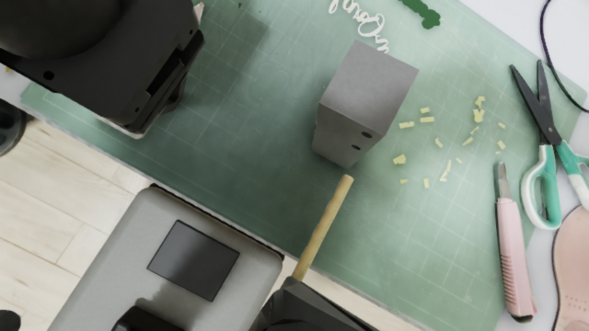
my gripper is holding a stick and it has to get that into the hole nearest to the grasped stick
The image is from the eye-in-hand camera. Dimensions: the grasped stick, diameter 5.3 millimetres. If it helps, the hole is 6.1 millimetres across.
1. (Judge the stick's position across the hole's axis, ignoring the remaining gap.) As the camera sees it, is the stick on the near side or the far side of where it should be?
the near side
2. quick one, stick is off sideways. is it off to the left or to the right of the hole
to the right
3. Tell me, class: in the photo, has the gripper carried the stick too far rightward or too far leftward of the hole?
It has carried it too far rightward.
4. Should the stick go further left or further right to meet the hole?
left
